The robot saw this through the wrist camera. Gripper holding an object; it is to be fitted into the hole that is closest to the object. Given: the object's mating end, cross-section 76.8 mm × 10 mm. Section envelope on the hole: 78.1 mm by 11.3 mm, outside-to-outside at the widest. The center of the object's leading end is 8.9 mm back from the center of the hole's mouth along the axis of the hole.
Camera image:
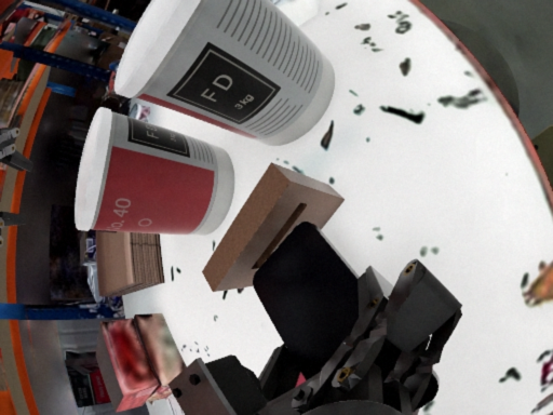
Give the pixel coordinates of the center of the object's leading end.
[278, 250]

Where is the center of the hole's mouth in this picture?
[277, 238]

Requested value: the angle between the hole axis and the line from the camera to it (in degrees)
62

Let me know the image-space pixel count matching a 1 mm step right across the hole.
1.2

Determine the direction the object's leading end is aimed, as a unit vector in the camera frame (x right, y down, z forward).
[-0.45, -0.61, 0.65]

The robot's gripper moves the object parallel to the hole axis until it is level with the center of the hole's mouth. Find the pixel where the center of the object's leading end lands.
[272, 242]

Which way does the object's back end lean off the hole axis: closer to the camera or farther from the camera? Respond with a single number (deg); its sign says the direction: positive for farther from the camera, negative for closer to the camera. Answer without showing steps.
-7

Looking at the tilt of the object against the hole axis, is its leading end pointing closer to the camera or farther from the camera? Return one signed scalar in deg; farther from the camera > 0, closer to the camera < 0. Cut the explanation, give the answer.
+7

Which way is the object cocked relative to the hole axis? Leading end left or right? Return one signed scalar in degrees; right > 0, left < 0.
+4

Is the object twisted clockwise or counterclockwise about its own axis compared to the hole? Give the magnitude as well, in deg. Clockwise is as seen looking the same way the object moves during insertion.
5° clockwise

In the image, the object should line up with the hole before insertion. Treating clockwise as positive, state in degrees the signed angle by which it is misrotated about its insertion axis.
+5°

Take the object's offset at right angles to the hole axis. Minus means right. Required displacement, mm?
-5.6 mm

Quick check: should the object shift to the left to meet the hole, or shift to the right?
It should shift to the right.
